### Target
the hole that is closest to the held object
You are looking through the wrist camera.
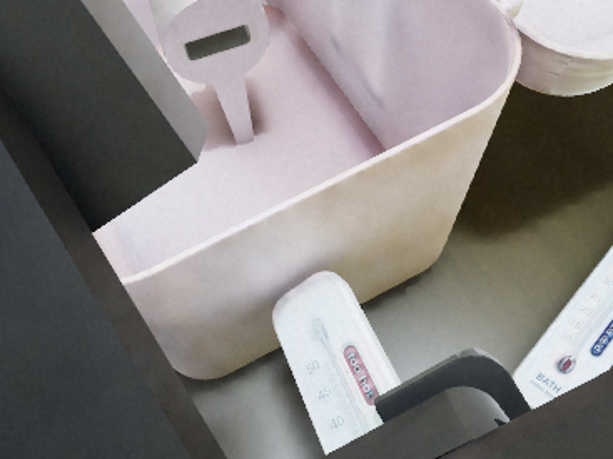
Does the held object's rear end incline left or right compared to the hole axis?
right
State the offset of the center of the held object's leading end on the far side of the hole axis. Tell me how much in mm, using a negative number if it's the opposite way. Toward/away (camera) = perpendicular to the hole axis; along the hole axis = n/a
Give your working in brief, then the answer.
Leading end at (303, 289), hole at (217, 43)
Gap along the axis ≈ 126.2 mm
Pushed straight in, it lands at (218, 45)
Its miss has a component of 2.8 px away from the camera
Scale that way ≈ 1.78 px/mm
Offset = 2.8 / 1.78 = 1.6 mm
=> 1.6
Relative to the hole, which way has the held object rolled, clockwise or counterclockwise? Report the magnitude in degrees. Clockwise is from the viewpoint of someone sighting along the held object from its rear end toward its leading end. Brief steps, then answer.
Across its leading end, its midline runs from (279, 305) to (328, 272)
Matched to the hole, that would run from (275, 300) to (331, 278)
So it's rolled about 22° counterclockwise
=> counterclockwise, 22 degrees
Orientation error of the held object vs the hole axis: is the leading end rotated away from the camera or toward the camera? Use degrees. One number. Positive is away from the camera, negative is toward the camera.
13
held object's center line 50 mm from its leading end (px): (360, 409)
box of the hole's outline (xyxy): [182, 23, 251, 62]
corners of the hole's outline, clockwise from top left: (182, 44), (247, 23), (251, 42), (189, 62)
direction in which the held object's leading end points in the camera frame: [-0.33, -0.73, 0.60]
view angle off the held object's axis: 55 degrees
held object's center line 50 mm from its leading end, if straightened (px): (350, 423)
